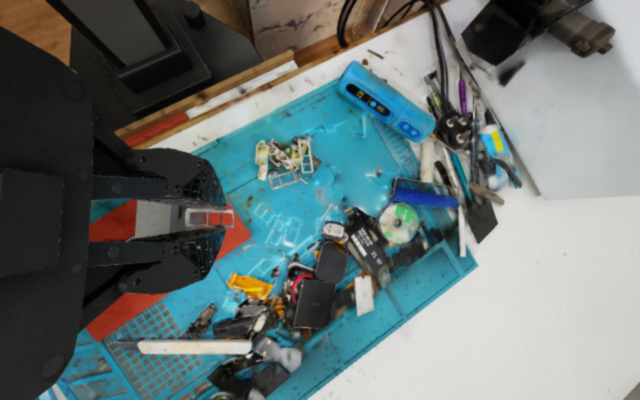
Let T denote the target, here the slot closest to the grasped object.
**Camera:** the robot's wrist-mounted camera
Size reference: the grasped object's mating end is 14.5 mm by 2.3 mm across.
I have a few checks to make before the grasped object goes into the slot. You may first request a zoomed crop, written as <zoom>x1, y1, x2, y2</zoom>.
<zoom>140, 170, 250, 280</zoom>
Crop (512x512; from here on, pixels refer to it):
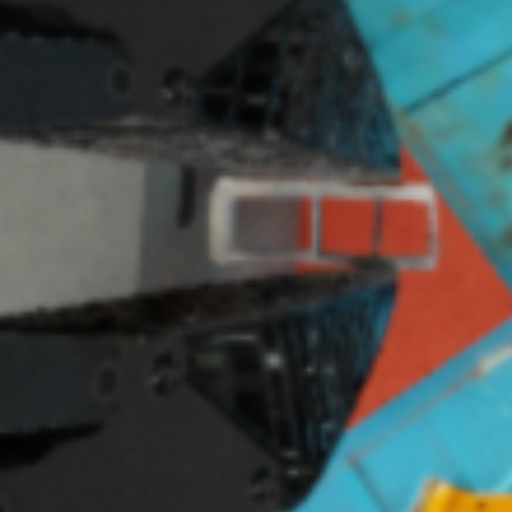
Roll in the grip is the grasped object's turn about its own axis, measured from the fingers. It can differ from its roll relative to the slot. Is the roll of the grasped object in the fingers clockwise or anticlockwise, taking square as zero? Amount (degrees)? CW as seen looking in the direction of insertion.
4 degrees anticlockwise
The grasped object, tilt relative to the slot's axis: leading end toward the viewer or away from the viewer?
away
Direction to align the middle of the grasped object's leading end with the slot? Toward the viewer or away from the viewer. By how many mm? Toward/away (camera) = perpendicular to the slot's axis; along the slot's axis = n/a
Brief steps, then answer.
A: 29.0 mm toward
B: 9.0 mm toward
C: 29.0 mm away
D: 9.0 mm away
Leading end at x=212, y=219, slot at x=188, y=174
Gap along the axis ≈ 7.6 mm
Pushed straight in, it lands at x=163, y=218
Its miss has a component of 21.7 px toward the viewer
Scale that way ≈ 2.4 px/mm
Offset = 21.7 / 2.4 = 9.0 mm
=> D
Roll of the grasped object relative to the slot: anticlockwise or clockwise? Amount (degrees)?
2 degrees anticlockwise
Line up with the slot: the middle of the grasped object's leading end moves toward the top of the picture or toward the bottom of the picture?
up
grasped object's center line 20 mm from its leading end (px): x=335, y=224
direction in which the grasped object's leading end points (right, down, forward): [-1.00, -0.04, -0.07]
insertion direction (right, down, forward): [-0.99, -0.05, -0.16]
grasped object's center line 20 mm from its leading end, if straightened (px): x=339, y=224
